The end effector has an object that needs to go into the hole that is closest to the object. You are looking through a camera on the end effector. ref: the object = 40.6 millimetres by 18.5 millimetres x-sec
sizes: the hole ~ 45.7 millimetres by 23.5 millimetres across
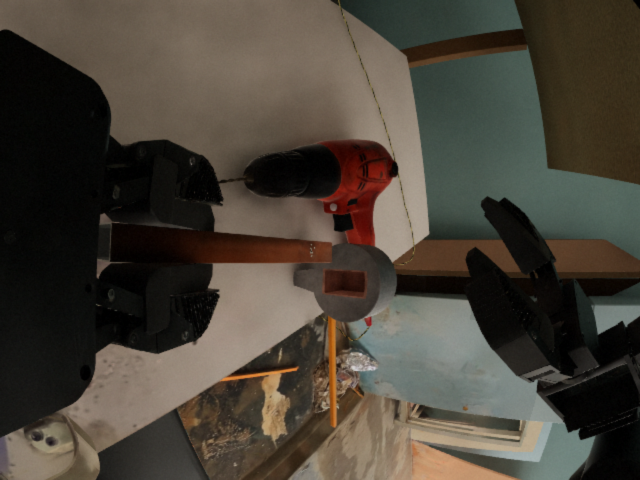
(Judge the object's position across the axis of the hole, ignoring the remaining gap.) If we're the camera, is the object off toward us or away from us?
away from us
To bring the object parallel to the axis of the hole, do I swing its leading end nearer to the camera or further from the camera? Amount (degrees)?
nearer, 3°
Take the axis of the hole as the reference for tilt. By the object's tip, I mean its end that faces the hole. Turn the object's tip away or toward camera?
toward
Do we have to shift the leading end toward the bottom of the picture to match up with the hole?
yes
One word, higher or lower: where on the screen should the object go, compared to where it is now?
lower
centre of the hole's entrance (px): (344, 283)
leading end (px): (313, 252)
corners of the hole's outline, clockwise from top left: (325, 269), (365, 272), (364, 297), (324, 292)
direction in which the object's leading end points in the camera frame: [0.54, 0.05, 0.84]
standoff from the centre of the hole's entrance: 26.4 mm
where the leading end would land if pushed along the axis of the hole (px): (329, 252)
